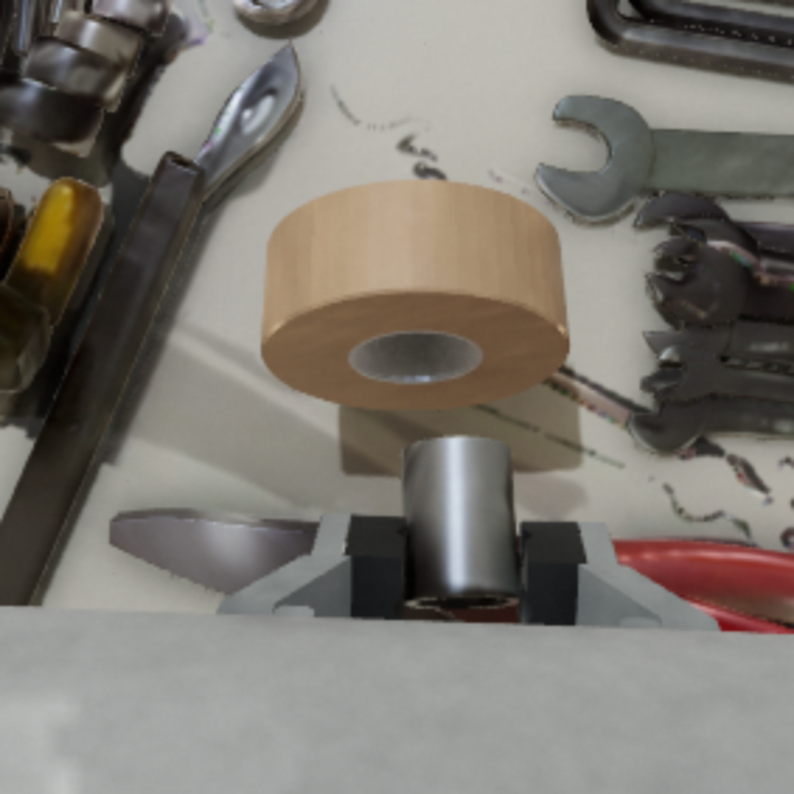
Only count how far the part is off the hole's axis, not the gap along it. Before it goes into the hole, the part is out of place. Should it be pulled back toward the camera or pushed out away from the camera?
Pulled back

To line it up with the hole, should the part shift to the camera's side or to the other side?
the camera's side

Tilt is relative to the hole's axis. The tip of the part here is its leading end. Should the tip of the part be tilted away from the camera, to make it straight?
Yes

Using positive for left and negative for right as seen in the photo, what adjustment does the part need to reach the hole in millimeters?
+6.9 mm

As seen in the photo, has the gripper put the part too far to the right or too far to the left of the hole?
It has put it too far to the right.
